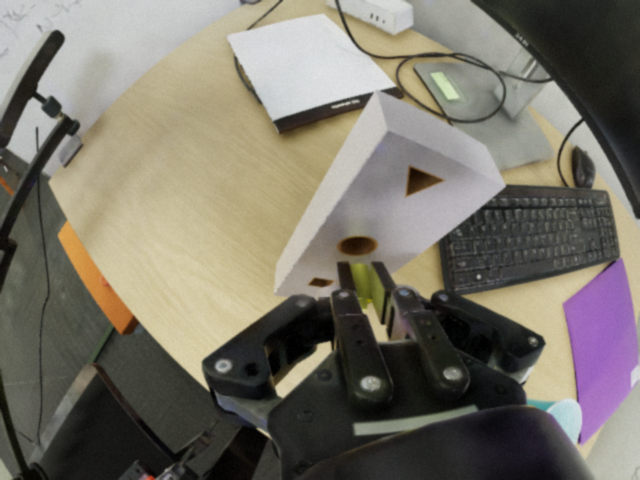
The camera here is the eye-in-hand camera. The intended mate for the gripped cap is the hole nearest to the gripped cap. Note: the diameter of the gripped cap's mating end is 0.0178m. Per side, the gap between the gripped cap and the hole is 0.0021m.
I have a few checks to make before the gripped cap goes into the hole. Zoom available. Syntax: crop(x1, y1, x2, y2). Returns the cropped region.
crop(330, 220, 430, 320)
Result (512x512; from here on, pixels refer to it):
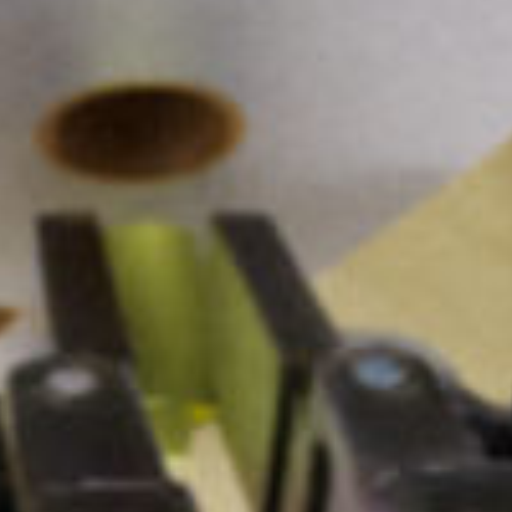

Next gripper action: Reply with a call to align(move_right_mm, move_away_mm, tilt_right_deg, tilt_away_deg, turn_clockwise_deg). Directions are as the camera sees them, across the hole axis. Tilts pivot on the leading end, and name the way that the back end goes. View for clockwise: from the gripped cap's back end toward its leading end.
align(0.8, -15.1, -1, -5, 0)
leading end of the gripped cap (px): [141, 244]
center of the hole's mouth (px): [141, 135]
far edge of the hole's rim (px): [143, 178]
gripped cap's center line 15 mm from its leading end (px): [148, 360]
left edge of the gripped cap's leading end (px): [81, 248]
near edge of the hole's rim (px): [138, 86]
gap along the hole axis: 7.0 mm
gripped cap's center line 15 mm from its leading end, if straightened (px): [146, 357]
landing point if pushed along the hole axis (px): [138, 194]
